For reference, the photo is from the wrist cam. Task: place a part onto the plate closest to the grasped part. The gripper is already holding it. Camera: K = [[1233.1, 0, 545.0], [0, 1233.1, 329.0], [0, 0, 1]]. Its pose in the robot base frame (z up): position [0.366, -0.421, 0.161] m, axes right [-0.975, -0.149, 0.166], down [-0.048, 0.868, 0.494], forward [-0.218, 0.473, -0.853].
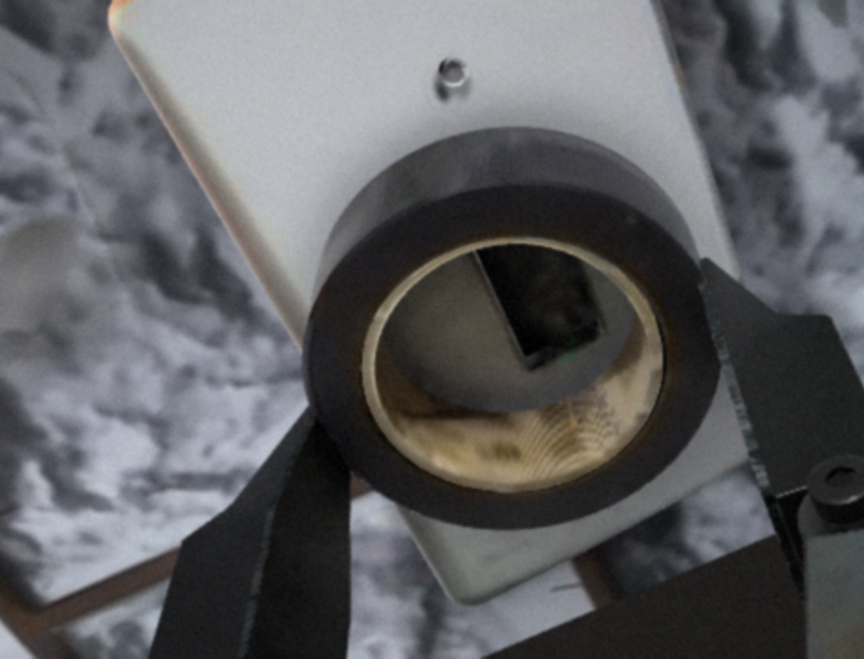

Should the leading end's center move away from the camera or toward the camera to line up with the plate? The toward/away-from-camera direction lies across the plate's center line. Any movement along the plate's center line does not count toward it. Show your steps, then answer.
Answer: Leading end at [509, 305], plate at [509, 265]
Gap along the axis ≈ 4.9 mm
Pushed straight on, it lands at [504, 290]
Its miss has a component of 22.2 px away from the camera
Scale that way ≈ 5.79 px/mm
Offset = 22.2 / 5.79 = 3.8 mm
Answer: Toward

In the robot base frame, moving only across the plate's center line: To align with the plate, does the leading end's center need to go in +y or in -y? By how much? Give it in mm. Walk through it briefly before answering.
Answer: Move right ≈ 1.8 mm, along [-0.92, -0.39, 0.00]
Move away from the camera ≈ -3.8 mm, along [-0.39, 0.92, 0.00]
y: 1.8 × -0.39 + -3.8 × 0.92 = -4.2 mm
Answer: -y, 4.2 mm

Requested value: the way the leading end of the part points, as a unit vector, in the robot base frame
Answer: [-0.11, -0.05, -0.99]

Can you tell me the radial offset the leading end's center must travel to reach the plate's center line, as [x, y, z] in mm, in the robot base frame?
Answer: [-0.2, -4.2, 0.0]

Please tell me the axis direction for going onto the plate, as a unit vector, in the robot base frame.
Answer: [0.00, 0.00, -1.00]

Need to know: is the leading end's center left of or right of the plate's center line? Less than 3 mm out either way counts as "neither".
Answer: neither

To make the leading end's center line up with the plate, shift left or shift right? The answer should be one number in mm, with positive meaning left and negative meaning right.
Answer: -1.8

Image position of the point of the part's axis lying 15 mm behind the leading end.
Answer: [512, 361]

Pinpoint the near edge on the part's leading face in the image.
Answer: [455, 130]

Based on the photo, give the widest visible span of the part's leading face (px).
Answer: 387 px

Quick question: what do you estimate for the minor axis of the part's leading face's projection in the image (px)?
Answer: 330 px

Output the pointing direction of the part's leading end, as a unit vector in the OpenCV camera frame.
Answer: [-0.05, -0.53, 0.84]
